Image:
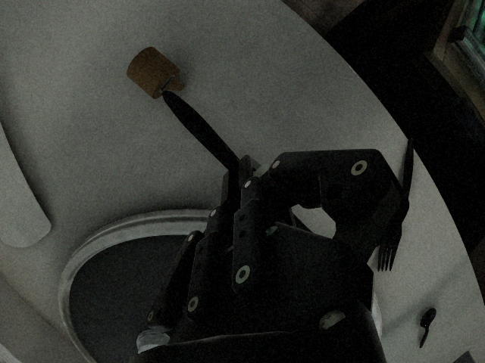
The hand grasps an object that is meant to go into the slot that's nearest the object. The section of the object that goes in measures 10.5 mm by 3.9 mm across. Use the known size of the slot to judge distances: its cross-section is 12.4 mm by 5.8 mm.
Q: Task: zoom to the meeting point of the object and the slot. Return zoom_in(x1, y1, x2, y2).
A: zoom_in(110, 50, 210, 150)
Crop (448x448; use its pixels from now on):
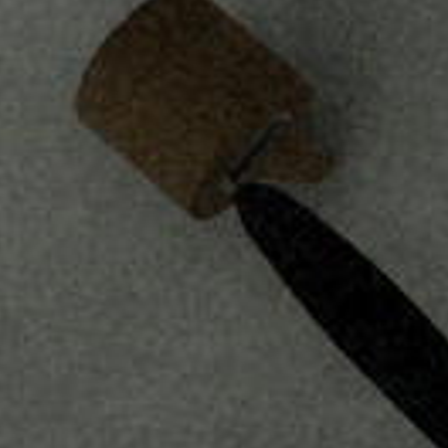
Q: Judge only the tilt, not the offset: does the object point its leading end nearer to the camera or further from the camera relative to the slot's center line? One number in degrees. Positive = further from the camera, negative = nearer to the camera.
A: -1
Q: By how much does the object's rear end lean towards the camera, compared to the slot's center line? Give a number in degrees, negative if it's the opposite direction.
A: -1
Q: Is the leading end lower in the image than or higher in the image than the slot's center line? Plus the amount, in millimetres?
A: lower, 5.5 mm
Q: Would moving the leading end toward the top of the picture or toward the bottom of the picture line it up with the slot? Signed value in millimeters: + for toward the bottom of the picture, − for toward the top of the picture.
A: -5.5
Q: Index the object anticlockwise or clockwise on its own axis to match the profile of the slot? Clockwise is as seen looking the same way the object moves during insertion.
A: clockwise
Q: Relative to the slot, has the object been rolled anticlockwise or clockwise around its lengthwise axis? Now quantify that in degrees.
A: anticlockwise, 18 degrees
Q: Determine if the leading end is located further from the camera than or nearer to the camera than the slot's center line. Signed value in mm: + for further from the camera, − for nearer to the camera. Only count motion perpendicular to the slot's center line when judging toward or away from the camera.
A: -4.3
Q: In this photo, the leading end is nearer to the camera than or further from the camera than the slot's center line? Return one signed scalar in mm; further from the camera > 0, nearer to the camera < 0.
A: -4.3
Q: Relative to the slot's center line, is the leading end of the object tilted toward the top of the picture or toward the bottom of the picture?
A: up
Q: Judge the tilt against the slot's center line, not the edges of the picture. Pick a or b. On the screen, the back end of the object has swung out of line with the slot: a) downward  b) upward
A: a
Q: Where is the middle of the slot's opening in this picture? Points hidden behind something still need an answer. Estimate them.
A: (254, 152)
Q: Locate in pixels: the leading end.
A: (239, 188)
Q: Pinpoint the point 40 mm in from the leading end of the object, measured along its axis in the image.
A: (425, 375)
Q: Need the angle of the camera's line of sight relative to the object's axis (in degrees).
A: 73 degrees
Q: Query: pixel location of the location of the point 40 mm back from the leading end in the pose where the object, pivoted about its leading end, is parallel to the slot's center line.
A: (438, 361)
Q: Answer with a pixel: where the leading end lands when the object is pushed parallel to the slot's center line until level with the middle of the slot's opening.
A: (223, 174)
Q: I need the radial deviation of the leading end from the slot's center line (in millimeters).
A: 7.0 mm
